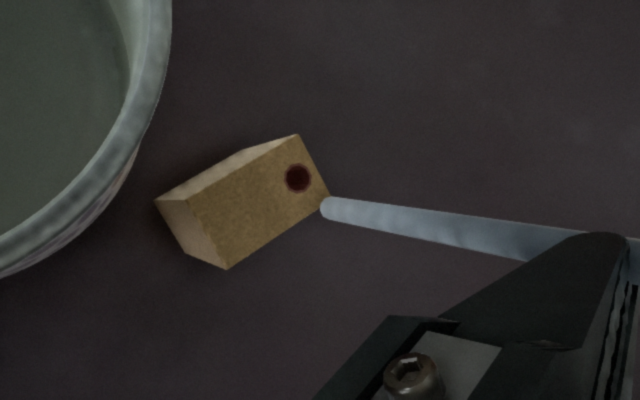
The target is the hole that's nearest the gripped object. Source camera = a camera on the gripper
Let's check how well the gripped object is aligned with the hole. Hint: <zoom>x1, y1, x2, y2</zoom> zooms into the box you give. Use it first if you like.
<zoom>270, 120, 400, 250</zoom>
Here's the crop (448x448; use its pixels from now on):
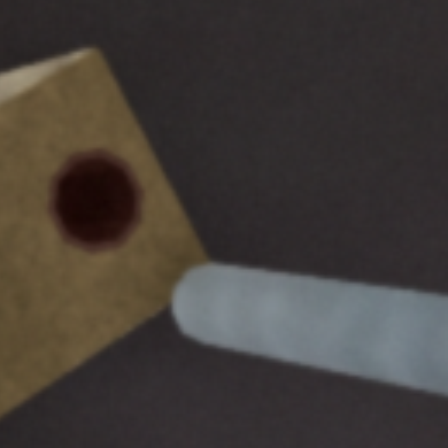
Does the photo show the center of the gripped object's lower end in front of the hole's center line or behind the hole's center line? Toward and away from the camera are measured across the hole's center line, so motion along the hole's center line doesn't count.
Behind
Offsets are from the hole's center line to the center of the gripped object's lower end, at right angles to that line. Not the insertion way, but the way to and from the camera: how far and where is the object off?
8.5 mm too far from the camera
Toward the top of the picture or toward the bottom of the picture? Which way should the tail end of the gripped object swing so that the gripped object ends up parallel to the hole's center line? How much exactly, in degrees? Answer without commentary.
5 deg up
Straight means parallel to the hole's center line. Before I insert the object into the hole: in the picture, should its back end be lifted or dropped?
Lifted
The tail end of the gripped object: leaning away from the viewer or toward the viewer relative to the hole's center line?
Away
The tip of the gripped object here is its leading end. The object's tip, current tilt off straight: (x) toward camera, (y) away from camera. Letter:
x
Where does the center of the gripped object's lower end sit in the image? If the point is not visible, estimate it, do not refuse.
(201, 302)
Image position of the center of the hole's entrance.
(96, 201)
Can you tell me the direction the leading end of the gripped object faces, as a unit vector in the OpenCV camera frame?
[-0.51, -0.08, 0.86]
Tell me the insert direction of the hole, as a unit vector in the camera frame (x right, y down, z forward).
[-0.45, 0.00, 0.89]
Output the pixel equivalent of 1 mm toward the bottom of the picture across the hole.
12.7
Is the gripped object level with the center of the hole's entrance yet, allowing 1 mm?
Yes
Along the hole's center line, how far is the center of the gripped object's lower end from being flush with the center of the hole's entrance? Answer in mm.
0.9 mm
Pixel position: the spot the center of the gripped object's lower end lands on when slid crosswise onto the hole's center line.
(100, 200)
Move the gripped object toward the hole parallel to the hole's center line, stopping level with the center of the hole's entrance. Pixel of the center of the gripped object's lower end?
(196, 302)
